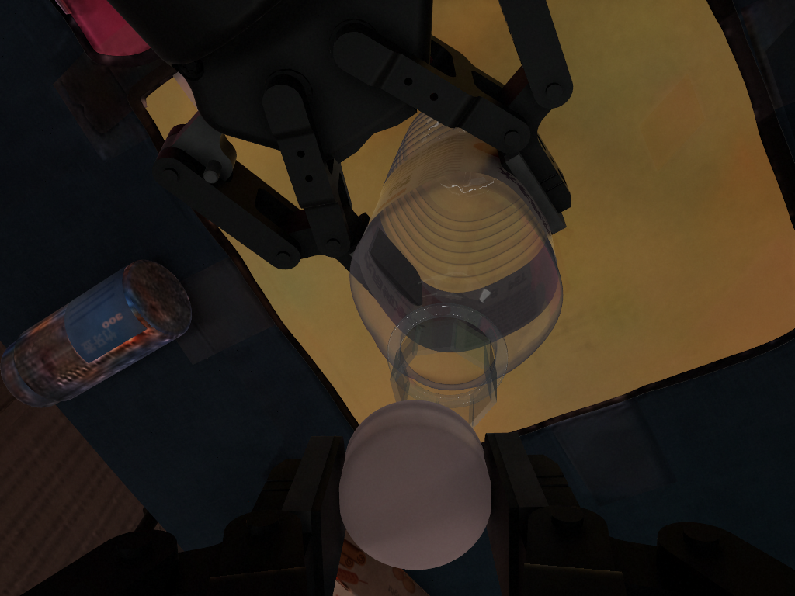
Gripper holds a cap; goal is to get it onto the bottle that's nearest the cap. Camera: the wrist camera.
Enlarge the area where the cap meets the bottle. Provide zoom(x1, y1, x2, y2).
zoom(200, 276, 520, 596)
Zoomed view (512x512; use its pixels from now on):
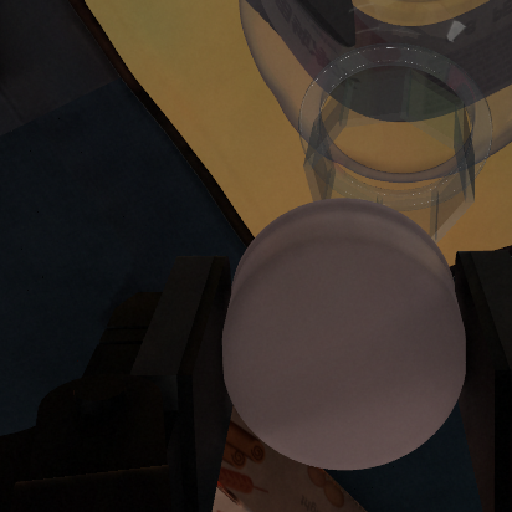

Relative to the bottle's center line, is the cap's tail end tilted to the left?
no

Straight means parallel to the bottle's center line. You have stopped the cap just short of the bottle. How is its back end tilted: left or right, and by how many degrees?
Right, 4°

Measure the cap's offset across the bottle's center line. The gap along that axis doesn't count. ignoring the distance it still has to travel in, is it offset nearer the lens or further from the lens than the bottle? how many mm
further from the lens, 7.9 mm

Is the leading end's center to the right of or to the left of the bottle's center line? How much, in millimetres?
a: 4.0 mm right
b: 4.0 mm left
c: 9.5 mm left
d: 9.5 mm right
b

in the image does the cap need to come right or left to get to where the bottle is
right

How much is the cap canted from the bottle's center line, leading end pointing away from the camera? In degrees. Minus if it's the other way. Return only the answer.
18

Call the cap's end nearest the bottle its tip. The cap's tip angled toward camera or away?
away
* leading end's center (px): (343, 305)
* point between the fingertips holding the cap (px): (343, 340)
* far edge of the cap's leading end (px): (330, 409)
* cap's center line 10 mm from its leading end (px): (343, 336)
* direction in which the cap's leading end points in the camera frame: [0.02, -0.18, 0.98]
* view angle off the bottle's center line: 35°
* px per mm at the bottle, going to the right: 6.5
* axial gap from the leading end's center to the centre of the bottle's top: 19.9 mm
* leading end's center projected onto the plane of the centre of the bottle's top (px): (357, 221)
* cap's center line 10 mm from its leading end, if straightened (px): (335, 355)
